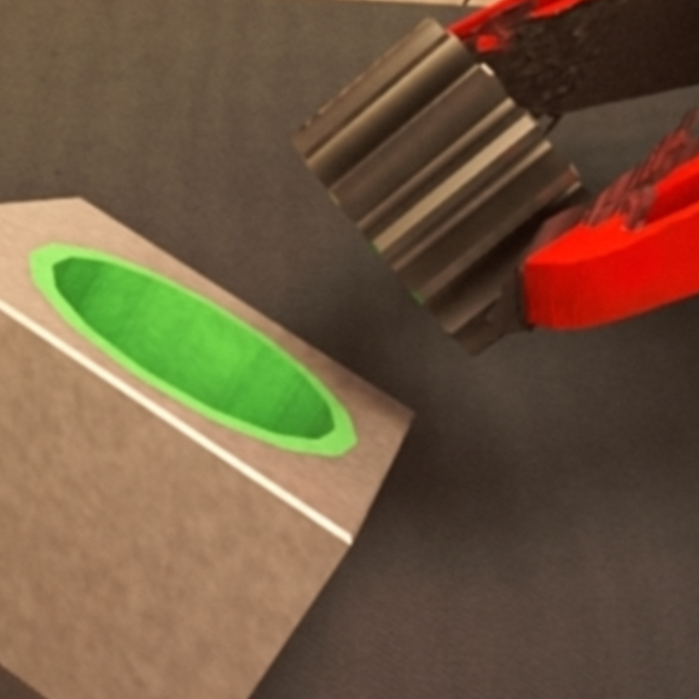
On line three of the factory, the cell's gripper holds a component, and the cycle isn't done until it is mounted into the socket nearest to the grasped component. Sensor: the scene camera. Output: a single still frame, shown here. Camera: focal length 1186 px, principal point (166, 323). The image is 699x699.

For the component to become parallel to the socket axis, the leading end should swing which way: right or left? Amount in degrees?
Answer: Right, 19 degrees

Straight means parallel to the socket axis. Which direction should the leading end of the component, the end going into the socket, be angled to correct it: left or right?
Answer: right

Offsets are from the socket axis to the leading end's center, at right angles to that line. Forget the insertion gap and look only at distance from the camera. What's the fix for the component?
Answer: Move it toward the camera.

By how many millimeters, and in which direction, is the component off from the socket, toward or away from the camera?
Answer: 20.7 mm away from the camera

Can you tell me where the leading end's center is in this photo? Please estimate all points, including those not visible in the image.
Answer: (382, 246)

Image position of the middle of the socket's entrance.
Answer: (195, 342)

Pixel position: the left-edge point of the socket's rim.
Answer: (59, 259)

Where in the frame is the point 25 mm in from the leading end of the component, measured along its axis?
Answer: (519, 133)

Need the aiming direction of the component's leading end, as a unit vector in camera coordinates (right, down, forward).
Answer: [-0.74, 0.63, 0.23]

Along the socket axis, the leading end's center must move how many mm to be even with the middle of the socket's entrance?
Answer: 21.6 mm

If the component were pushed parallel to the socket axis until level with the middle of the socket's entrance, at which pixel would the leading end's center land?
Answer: (306, 367)

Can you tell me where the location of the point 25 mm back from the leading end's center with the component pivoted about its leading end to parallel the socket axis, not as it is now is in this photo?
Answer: (476, 96)
